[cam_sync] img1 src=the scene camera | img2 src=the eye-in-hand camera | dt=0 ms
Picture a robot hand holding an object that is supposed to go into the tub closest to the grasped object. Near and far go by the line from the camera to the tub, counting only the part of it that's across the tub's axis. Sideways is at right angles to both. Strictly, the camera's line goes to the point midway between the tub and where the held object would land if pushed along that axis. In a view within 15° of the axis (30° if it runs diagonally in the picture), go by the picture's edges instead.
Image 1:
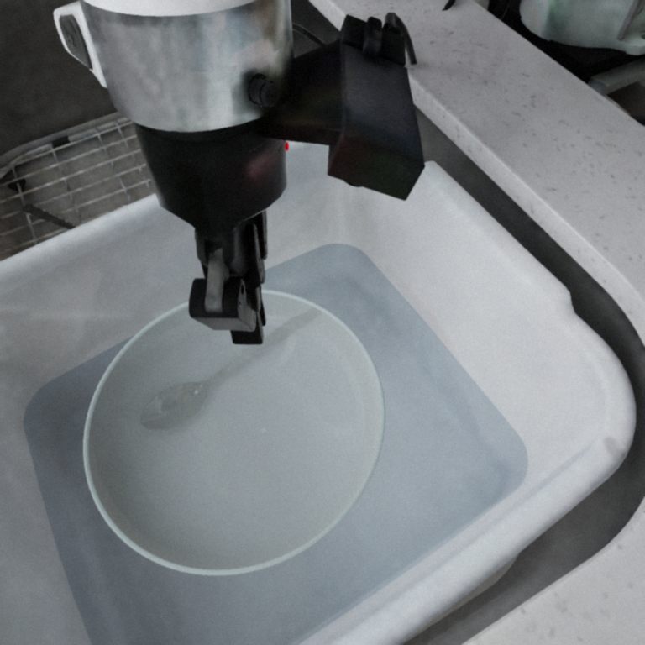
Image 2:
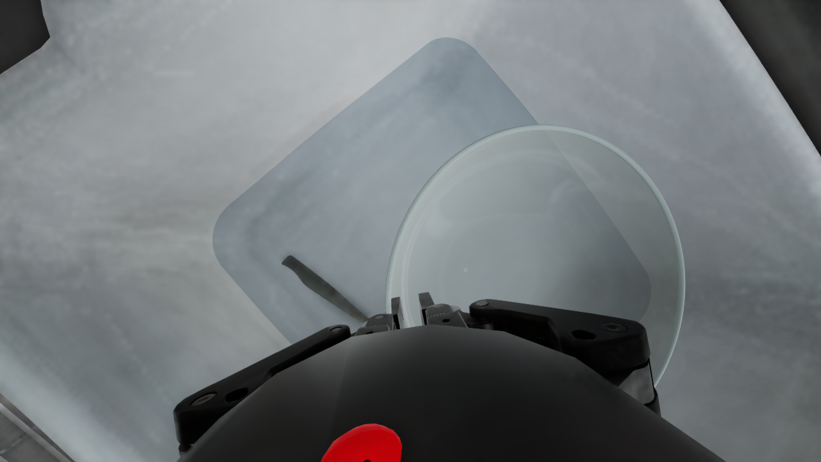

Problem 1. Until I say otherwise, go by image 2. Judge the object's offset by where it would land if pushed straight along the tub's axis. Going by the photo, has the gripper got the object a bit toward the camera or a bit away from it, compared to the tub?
A bit away from the camera, 16 mm.
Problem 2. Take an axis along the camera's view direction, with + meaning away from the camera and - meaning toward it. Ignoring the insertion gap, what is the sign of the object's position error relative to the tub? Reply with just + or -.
+
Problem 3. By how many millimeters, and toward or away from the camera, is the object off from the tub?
16 mm away from the camera.
